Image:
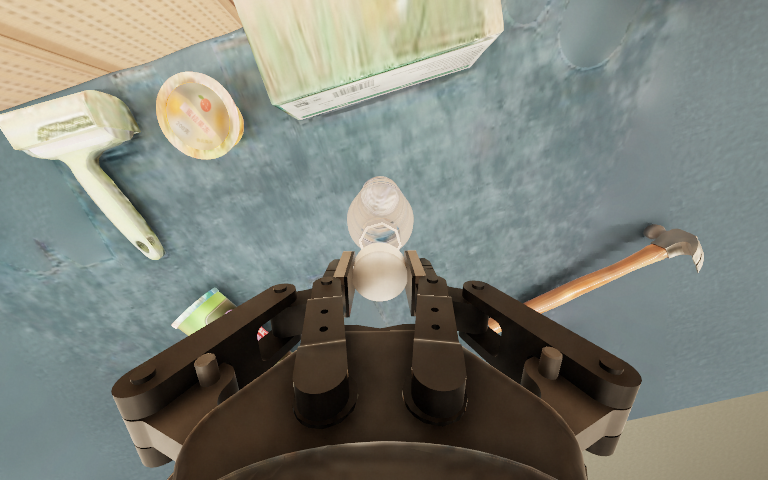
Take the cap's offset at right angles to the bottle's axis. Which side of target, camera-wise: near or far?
Far.
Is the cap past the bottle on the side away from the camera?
Yes
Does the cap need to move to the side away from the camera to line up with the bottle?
No
